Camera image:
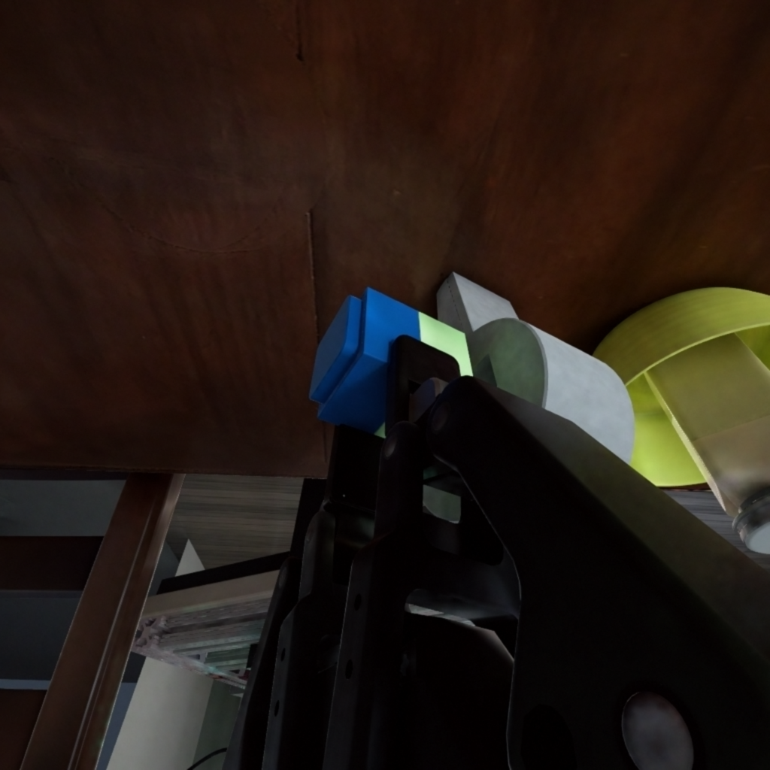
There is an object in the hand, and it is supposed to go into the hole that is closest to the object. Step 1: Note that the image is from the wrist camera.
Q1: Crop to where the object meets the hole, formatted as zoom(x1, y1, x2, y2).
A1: zoom(210, 290, 500, 580)
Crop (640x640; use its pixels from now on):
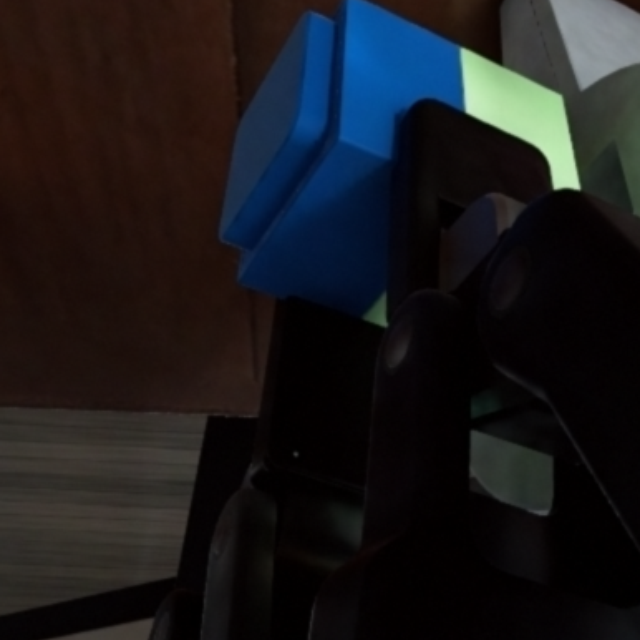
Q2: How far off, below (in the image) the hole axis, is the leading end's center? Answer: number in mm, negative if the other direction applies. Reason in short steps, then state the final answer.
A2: Leading end at (513, 227), hole at (567, 273)
Gap along the axis ≈ 10.5 mm
Pushed straight in, it lands at (567, 250)
Its miss has a component of 22.2 px up in the image
Scale that way ≈ 6.29 px/mm
Offset = 22.2 / 6.29 = 3.5 mm
So: -3.5
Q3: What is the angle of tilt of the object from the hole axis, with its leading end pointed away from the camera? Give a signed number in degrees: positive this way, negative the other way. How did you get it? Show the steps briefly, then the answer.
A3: Leading end at (513, 227)
30 mm back along its center line: (343, 158)
If it were straight, that would be at (343, 158)
The difference has a component of 0.7 px toward the camera
At about 1.89 px/mm, that's 0.7 / 1.89 = 0.4 mm
Its back end leans asin(0.4 / 30) = 1° that way, so its leading end points away from the camera
So: 1
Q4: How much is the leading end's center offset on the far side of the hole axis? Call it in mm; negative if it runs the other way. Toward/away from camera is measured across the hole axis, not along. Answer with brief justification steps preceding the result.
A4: Leading end at (513, 227), hole at (567, 273)
Gap along the axis ≈ 10.5 mm
Pushed straight in, it lands at (567, 250)
Its miss has a component of 8.6 px away from the camera
Scale that way ≈ 3.28 px/mm
Offset = 8.6 / 3.28 = 2.6 mm
So: 2.6
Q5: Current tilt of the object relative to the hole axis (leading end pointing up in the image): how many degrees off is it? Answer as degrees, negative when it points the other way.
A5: 0
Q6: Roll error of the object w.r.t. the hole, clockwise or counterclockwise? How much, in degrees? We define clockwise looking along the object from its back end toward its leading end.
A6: Clockwise, 1 degree
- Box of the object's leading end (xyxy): [454, 94, 591, 363]
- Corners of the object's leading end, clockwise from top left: (562, 94), (591, 243), (463, 363), (454, 215)
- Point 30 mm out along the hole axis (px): (402, 207)
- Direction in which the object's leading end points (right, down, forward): [0.87, 0.34, 0.35]
